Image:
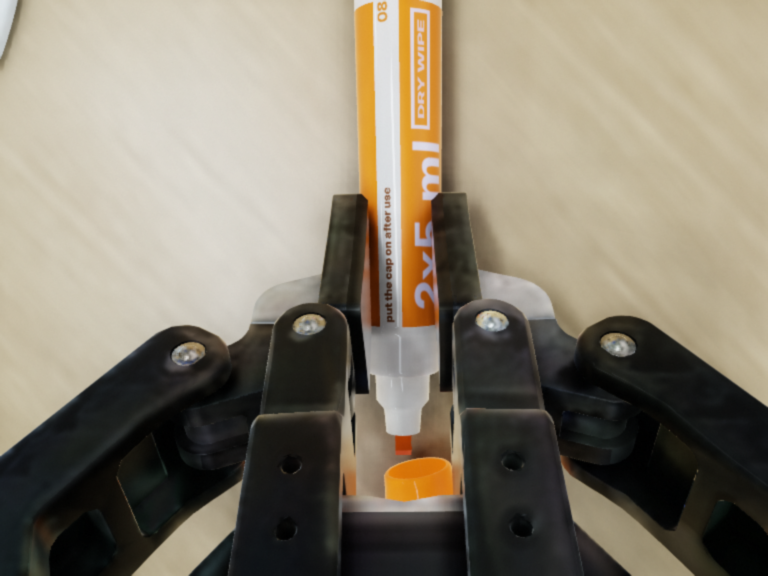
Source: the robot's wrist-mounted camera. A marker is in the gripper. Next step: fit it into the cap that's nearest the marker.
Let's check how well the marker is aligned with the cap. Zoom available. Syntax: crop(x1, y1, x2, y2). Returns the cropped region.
crop(290, 300, 510, 520)
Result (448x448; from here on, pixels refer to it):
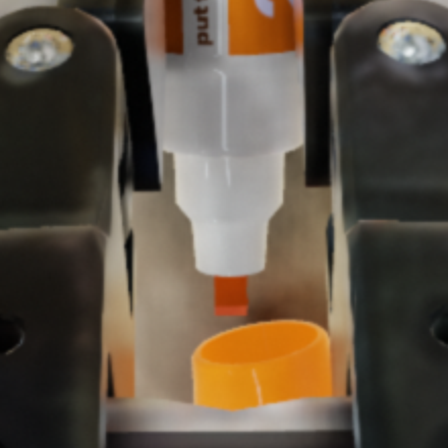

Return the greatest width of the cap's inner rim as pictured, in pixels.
117 px

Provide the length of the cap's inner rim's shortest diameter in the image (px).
36 px

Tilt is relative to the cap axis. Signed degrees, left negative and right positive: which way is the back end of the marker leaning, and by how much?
+9°

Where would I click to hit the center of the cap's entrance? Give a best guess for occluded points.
x=259, y=342

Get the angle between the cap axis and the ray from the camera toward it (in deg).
73°

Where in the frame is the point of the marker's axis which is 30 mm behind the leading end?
x=227, y=39

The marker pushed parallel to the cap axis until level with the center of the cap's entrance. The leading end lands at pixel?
x=237, y=356

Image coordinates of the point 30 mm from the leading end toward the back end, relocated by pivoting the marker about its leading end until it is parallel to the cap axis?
x=181, y=43

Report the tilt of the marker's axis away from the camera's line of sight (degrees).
73°

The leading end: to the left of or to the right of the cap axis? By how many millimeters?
Left, 2.6 mm

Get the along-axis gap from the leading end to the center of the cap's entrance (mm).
4.0 mm

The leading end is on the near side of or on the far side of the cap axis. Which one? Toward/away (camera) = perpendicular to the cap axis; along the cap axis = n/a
Near side

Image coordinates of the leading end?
x=230, y=319
